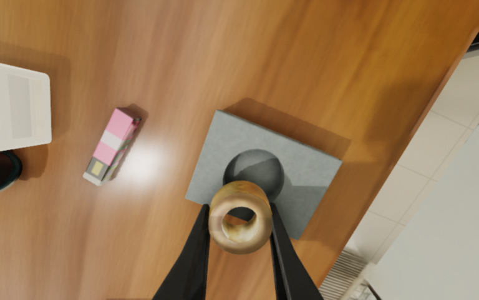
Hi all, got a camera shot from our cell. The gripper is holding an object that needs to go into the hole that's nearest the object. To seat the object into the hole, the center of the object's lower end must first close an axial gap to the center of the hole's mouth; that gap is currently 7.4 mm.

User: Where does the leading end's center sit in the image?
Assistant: [238, 209]
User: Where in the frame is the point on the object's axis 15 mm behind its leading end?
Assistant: [238, 222]
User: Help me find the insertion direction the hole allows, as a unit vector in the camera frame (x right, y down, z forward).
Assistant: [0.03, -0.22, 0.97]
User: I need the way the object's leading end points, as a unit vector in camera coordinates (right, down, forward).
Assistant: [0.02, -0.23, 0.97]
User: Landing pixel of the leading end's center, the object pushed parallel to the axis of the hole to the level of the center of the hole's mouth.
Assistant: [239, 204]
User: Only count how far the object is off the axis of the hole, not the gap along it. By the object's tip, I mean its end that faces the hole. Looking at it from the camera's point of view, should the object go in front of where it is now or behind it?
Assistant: front
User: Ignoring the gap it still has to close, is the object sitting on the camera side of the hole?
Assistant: No
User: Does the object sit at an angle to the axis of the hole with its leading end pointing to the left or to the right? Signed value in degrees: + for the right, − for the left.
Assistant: -1
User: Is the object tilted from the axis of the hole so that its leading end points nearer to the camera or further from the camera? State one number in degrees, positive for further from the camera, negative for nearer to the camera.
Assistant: 0
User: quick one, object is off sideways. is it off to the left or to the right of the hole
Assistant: to the left
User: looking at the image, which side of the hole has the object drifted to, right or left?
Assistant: left
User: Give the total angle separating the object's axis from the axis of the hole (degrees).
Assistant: 1°
